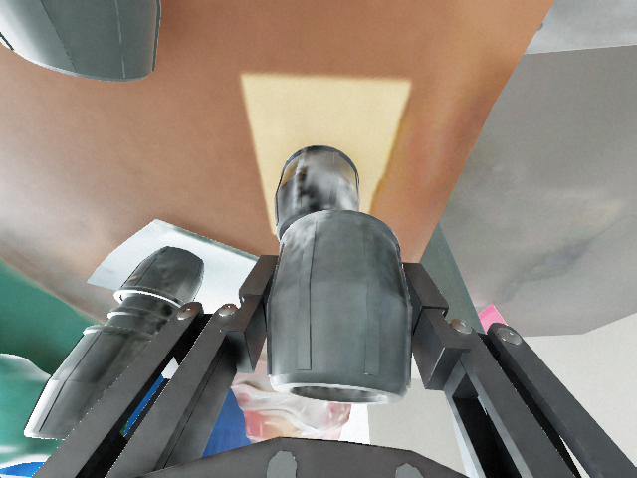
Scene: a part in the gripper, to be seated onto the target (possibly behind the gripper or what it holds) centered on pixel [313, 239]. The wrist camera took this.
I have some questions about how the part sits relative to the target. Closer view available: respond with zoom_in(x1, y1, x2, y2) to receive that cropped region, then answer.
zoom_in(210, 110, 510, 410)
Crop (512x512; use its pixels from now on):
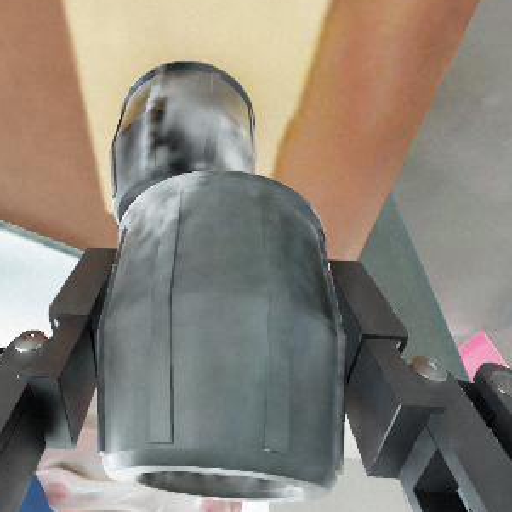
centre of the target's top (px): (177, 221)
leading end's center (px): (219, 246)
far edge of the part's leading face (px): (212, 298)
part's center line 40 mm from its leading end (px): (216, 441)
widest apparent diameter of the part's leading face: 203 px
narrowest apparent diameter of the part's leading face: 129 px
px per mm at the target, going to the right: 3.8
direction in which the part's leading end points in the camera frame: [0.07, -0.73, 0.68]
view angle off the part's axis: 51.0°
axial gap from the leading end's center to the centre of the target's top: 11 mm
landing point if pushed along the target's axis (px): (219, 212)
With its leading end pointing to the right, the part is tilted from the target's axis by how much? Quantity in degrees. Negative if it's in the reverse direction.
0.7
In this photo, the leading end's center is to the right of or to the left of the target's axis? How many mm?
right, 11 mm
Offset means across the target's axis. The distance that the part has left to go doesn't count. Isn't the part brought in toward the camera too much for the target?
Yes
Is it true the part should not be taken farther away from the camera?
No
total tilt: 0.7°
